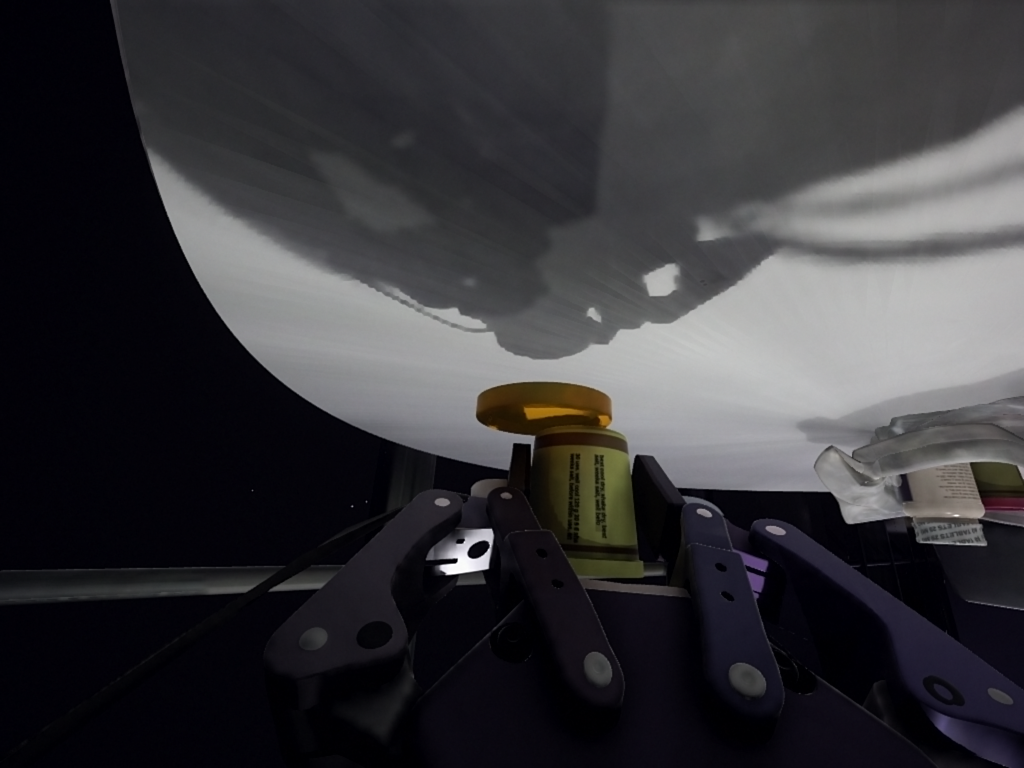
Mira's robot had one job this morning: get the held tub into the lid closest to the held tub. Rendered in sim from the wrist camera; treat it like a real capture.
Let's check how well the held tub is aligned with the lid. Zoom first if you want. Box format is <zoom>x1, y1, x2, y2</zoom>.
<zoom>440, 310, 780, 650</zoom>
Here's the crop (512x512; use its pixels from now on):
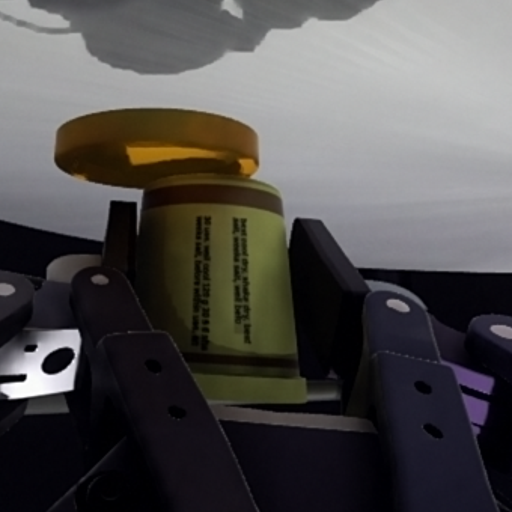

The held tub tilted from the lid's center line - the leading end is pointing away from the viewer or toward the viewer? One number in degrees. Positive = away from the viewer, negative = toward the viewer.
2

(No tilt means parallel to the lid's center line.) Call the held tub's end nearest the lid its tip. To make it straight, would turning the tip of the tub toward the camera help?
Yes

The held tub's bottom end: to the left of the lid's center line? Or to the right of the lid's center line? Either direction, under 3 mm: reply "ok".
Right

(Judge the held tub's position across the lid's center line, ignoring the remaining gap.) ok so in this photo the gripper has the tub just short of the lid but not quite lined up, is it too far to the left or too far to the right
too far to the right

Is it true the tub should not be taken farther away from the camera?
Yes

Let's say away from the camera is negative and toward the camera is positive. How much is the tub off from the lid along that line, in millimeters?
-19.4 mm
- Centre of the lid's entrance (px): (155, 168)
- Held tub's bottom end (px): (211, 190)
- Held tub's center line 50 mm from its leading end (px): (210, 389)
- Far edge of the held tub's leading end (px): (208, 205)
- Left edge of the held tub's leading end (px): (143, 188)
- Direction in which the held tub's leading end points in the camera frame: [0.07, -0.93, 0.36]
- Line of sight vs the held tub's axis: 76°
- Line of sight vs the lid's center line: 76°
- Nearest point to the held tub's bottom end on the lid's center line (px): (155, 172)
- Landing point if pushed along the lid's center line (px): (211, 187)
